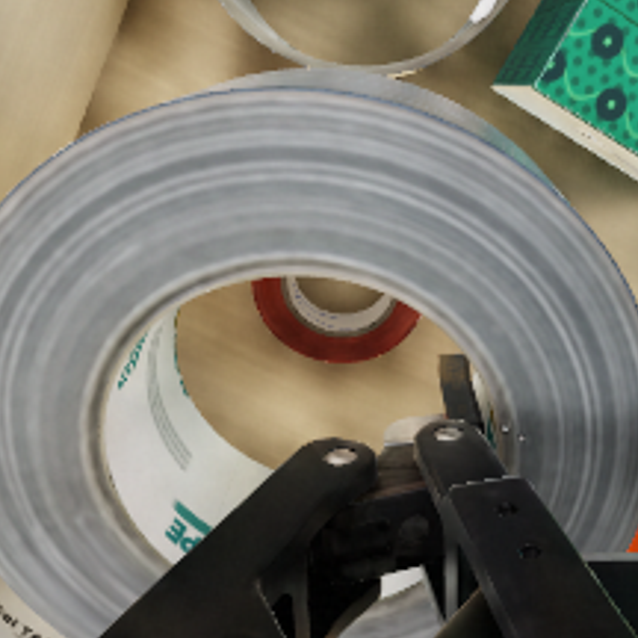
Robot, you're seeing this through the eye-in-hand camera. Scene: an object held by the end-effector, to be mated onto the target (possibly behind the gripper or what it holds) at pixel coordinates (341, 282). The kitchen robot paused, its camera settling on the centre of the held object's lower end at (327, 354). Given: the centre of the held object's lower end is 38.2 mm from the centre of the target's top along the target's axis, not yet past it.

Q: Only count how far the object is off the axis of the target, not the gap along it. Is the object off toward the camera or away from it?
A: away
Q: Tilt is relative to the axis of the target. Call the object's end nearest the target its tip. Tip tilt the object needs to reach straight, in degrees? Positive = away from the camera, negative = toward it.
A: +4°
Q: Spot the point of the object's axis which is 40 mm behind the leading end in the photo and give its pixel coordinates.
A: (307, 438)
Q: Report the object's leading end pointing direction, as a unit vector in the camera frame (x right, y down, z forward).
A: [-0.01, -0.38, 0.93]
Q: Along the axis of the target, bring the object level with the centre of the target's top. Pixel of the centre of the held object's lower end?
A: (335, 309)
